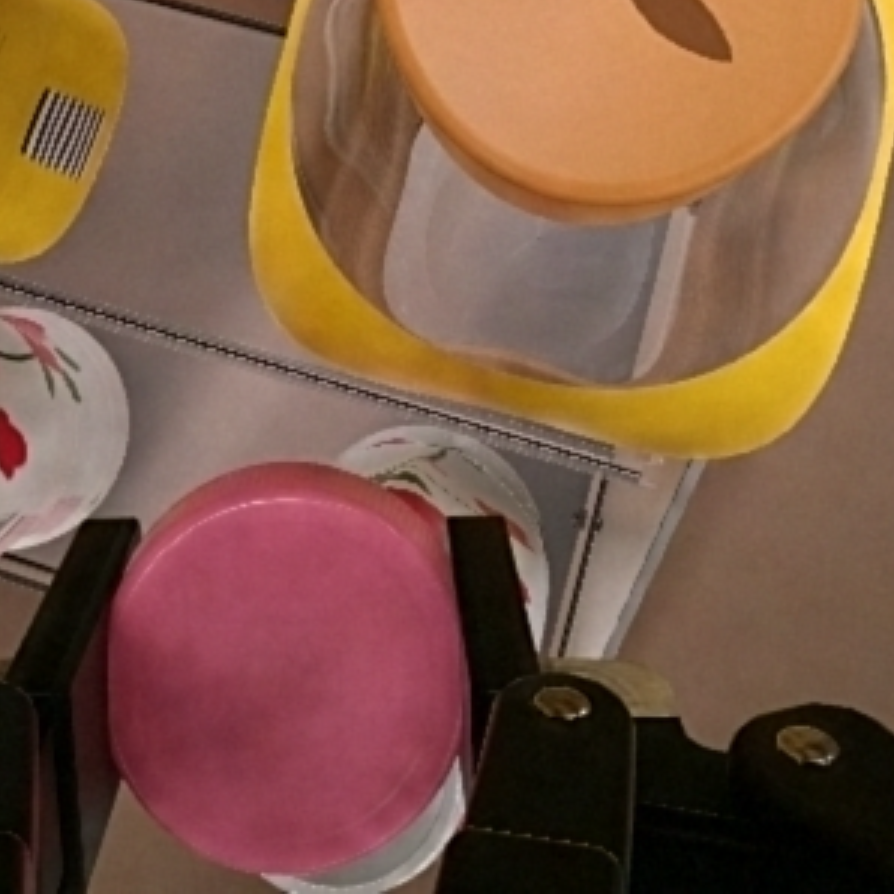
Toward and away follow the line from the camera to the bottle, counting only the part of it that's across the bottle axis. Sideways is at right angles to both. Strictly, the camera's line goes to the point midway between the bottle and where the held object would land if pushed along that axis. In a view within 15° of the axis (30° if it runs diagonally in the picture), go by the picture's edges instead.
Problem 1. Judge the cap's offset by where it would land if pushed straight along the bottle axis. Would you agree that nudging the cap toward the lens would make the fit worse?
Yes
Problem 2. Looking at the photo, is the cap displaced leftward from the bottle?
Yes
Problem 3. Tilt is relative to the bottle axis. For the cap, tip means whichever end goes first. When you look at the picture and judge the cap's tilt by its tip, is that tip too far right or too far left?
The tip is too far left.
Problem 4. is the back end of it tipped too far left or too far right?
right
